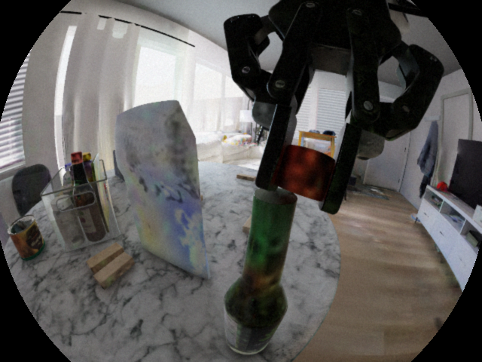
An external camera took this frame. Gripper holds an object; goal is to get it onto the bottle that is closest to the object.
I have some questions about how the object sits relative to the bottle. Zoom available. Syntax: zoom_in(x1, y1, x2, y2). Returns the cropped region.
zoom_in(220, 110, 380, 270)
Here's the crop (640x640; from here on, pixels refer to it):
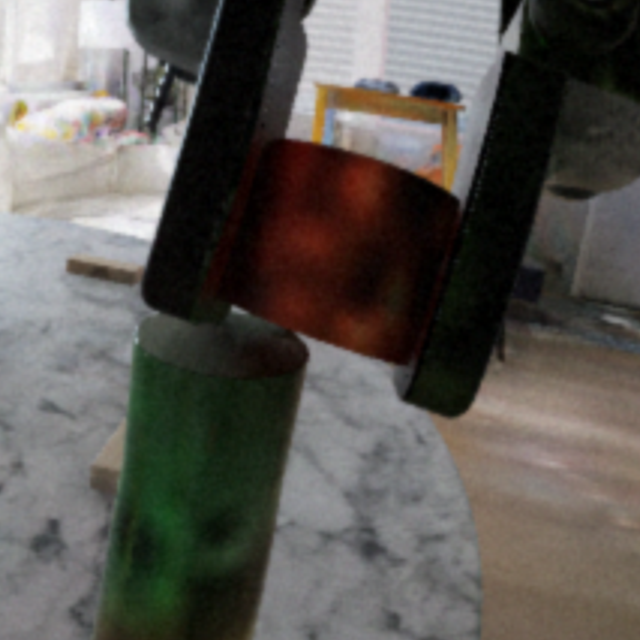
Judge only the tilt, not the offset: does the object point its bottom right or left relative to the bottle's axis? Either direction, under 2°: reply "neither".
left
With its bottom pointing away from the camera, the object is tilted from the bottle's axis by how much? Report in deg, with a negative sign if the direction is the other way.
-15
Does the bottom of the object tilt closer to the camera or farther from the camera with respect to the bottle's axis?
closer
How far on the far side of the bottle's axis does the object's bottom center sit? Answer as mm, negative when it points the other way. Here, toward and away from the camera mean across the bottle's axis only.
-2.2
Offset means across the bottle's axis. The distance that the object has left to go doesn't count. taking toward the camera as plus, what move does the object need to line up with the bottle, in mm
-2.2 mm
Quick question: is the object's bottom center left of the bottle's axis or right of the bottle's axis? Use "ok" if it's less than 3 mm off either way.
right
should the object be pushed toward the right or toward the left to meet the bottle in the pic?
toward the left
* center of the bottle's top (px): (222, 339)
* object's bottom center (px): (316, 329)
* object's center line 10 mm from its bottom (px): (344, 244)
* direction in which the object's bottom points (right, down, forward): [-0.29, 0.95, 0.13]
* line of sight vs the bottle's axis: 68°
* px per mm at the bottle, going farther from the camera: 3.2
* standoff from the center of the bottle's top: 3.9 mm
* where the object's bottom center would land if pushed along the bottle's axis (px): (311, 360)
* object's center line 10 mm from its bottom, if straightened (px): (330, 243)
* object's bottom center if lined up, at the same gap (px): (226, 308)
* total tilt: 18°
